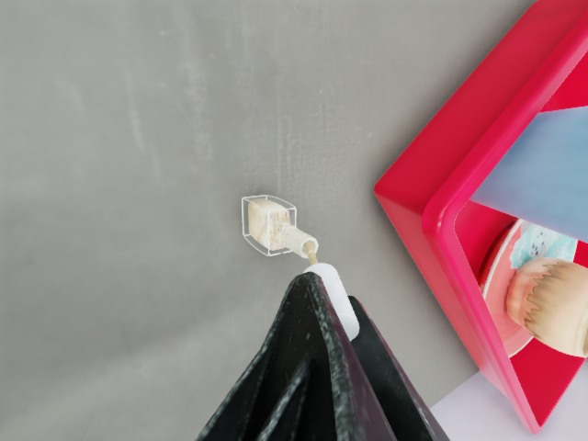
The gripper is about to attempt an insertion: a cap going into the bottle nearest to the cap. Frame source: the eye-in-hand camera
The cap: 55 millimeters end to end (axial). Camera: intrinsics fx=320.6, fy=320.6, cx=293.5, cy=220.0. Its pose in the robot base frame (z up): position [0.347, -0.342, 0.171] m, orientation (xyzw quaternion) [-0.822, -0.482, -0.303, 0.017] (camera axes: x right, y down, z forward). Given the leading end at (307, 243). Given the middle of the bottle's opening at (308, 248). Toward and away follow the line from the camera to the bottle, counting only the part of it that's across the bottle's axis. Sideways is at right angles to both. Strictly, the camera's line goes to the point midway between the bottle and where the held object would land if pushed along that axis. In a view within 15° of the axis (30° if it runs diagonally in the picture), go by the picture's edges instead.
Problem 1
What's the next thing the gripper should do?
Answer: Tilt the cap's back end 21° toward the top of the picture and 13° away from the viewer, pivoting on its leading end. Shift the cap 1.7 mm toward the bottom of the picture and 5.6 mm away from the viewer. Then guide it straight in.
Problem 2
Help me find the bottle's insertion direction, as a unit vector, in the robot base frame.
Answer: [0.00, 0.00, -1.00]
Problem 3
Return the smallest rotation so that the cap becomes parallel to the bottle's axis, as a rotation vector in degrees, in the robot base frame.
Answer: [-25, 1, 0]
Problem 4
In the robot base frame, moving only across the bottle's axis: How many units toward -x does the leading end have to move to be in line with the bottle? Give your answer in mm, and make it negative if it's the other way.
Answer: -5.7
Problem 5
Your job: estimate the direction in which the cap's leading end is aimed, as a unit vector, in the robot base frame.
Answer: [0.01, 0.42, -0.91]
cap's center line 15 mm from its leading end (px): (313, 261)
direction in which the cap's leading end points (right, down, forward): [-0.13, -0.46, 0.88]
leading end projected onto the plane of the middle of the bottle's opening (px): (303, 240)
